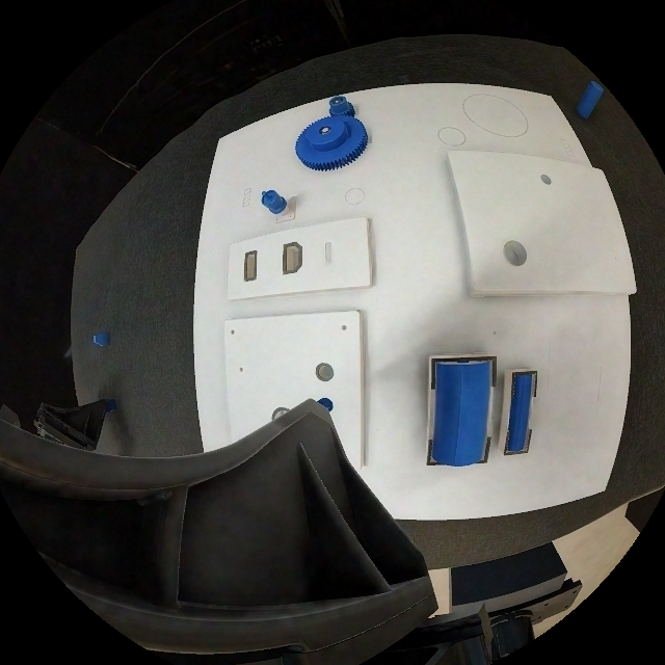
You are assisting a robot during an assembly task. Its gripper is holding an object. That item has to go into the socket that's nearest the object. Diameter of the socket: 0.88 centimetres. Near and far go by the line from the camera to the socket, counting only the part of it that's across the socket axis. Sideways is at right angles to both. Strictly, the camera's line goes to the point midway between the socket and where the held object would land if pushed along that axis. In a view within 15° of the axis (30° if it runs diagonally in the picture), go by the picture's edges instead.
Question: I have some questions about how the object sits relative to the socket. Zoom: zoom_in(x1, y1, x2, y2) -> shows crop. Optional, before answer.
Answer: zoom_in(290, 360, 400, 470)
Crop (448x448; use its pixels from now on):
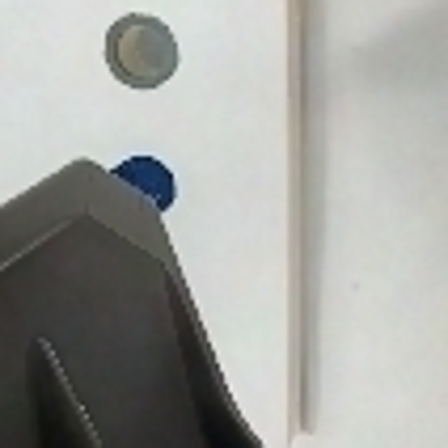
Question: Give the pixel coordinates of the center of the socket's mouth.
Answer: [140, 51]
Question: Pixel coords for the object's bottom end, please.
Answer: [146, 185]
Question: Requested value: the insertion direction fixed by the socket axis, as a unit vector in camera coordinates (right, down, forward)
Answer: [0.31, 0.02, 0.95]
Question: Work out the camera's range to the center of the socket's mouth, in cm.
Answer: 16.7 cm
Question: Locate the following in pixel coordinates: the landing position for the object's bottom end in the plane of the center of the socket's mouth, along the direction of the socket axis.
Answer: [222, 128]
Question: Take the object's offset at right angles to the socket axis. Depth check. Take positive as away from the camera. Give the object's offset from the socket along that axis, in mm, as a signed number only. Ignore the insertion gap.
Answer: -6
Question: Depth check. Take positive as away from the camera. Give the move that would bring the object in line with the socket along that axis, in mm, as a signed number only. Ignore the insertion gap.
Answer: +6
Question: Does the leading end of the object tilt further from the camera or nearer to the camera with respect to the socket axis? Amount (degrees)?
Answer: Unclear from this view: probably between 21° nearer and 33° further. I'd look again from closer, or from another side.
